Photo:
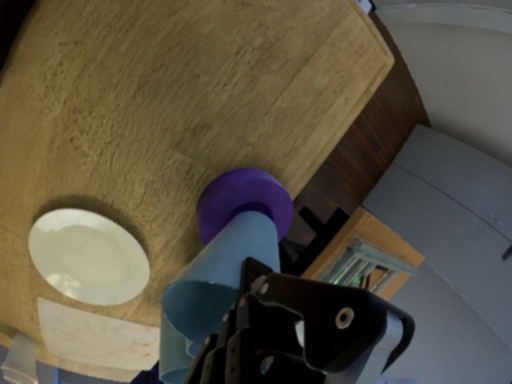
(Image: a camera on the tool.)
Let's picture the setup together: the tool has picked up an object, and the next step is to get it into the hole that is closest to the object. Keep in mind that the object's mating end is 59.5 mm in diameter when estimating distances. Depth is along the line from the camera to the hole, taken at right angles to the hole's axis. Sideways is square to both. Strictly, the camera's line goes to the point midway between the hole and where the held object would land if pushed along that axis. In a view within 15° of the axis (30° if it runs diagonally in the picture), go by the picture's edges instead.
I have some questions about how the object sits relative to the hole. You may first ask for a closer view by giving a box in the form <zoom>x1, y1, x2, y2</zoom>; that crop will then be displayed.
<zoom>230, 150, 430, 350</zoom>
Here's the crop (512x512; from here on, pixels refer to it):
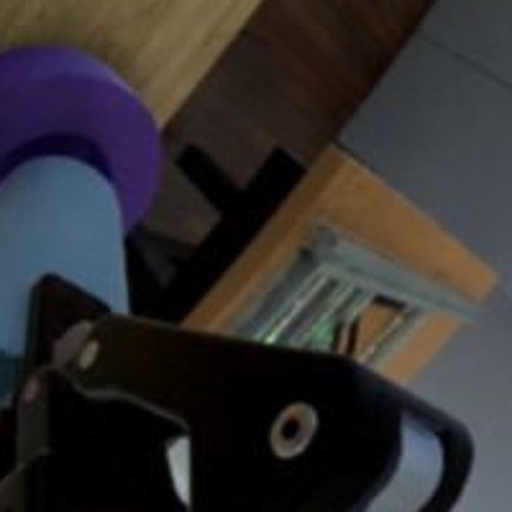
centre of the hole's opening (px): [49, 191]
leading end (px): [59, 208]
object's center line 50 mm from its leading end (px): [34, 279]
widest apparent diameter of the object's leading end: 120 px
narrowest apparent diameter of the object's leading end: 100 px
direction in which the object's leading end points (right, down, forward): [0.17, -0.36, 0.91]
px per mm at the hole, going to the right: 2.2
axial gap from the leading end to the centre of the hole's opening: 1.4 cm
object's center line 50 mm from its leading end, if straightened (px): [105, 289]
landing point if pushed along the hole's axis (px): [49, 190]
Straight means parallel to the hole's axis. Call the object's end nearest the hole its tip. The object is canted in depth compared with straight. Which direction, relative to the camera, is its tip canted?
Away from the camera
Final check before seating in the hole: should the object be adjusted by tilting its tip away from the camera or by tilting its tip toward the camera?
It should be adjusted by tilting its tip 20° toward the camera.
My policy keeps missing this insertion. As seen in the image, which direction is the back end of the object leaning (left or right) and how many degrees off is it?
Left, 24 degrees
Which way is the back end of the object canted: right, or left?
It's canted left.
